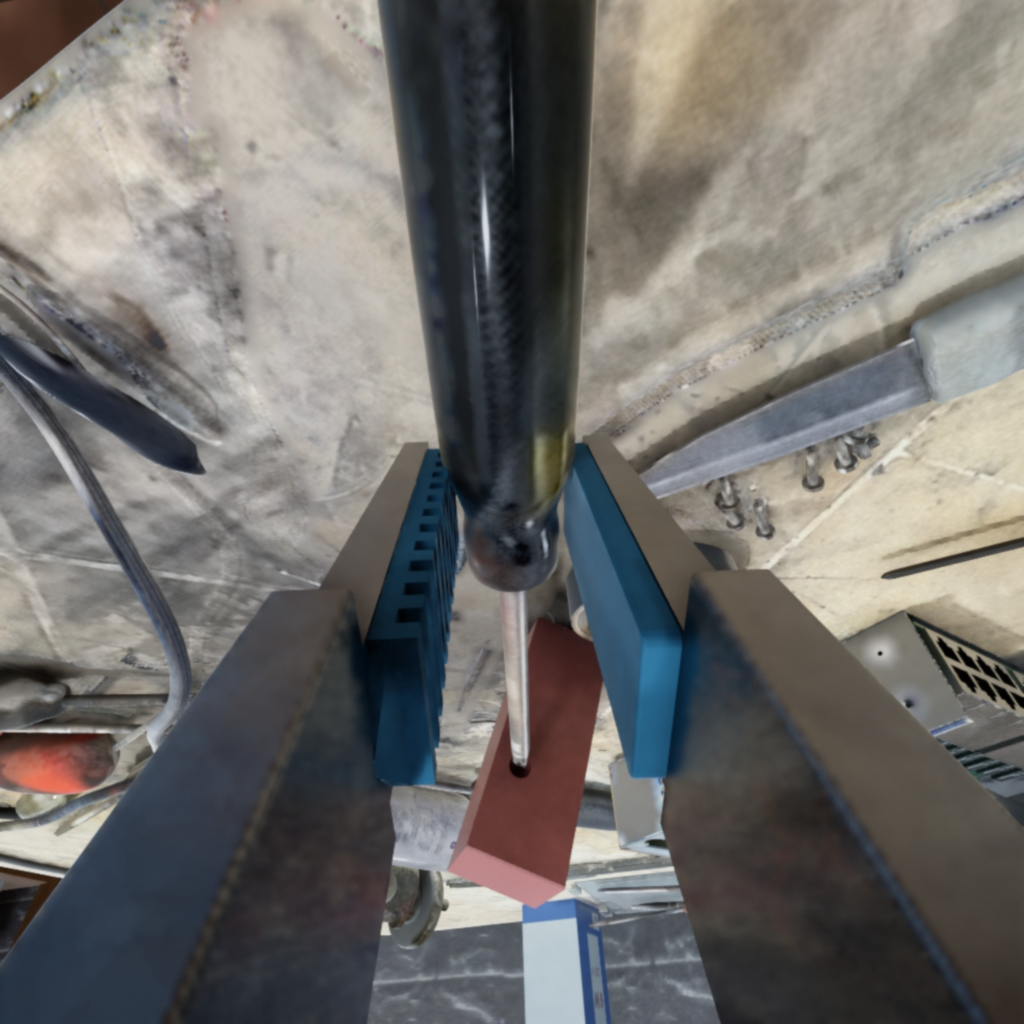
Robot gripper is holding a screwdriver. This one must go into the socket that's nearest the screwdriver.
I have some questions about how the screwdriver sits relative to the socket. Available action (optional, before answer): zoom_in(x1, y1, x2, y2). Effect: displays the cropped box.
zoom_in(480, 700, 580, 800)
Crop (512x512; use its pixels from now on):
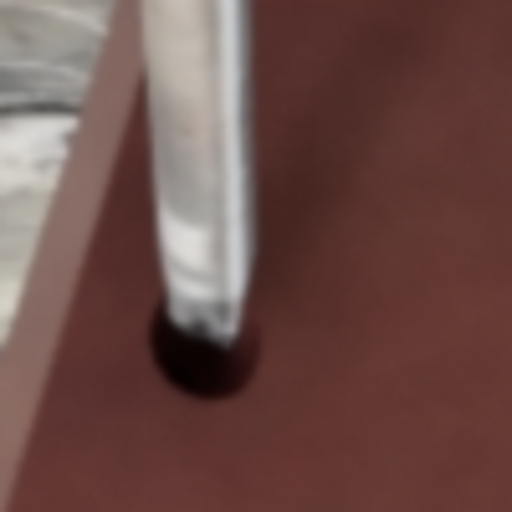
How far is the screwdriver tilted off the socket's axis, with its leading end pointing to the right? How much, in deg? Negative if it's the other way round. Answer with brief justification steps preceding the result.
Leading end at [212, 329]
30 mm back along its center line: [203, 118]
If it were straight, that would be at [371, 122]
The difference has a component of 162.1 px to the left
At about 18.5 px/mm, that's 162.1 / 18.5 = 8.8 mm
Its rear end leans asin(8.8 / 30) = 17° that way, so its leading end points to the right
Answer: 17
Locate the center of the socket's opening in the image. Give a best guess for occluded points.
[205, 339]
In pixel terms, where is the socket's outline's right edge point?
[263, 345]
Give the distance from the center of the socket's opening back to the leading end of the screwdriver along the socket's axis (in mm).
2.3 mm
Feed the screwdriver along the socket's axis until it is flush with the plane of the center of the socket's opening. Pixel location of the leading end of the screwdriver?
[201, 343]
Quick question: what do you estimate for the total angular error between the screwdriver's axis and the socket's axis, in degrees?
17 deg
